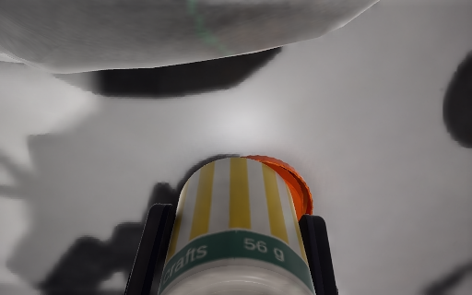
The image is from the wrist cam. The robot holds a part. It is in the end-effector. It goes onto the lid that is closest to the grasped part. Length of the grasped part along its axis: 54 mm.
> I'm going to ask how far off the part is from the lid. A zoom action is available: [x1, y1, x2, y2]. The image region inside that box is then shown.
[90, 25, 360, 295]
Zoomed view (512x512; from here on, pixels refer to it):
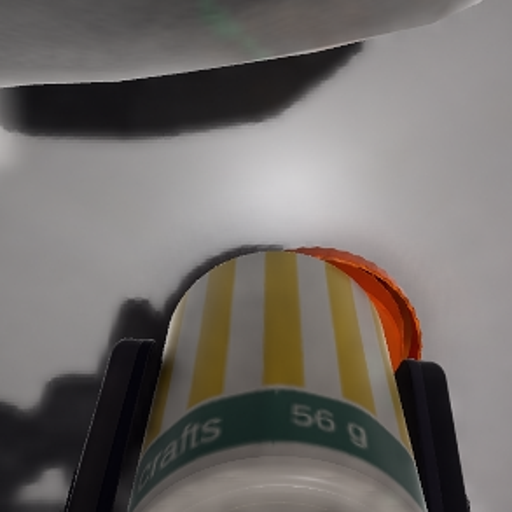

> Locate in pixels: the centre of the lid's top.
[311, 359]

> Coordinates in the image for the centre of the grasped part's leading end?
[275, 353]

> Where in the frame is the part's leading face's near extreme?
[266, 251]

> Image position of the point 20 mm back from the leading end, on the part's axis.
[276, 413]

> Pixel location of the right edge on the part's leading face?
[384, 345]

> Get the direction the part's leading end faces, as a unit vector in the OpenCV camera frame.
[0.00, -0.29, 0.96]

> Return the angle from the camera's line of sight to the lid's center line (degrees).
38

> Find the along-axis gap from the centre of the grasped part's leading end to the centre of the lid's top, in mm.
7.2

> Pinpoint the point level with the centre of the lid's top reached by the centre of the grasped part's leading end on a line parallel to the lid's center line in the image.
[275, 334]

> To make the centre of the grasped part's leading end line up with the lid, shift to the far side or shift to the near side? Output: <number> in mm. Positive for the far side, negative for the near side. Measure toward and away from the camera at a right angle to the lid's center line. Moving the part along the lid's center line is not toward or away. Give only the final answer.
7.7

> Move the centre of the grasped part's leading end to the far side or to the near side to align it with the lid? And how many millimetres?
7.7 mm to the far side

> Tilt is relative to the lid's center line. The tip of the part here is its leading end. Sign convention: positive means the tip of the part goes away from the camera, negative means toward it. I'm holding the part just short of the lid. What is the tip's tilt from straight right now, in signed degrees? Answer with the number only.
7

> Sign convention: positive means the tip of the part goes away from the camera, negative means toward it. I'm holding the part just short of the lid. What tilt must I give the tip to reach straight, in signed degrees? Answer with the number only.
-7

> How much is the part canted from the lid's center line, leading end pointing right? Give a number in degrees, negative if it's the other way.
0
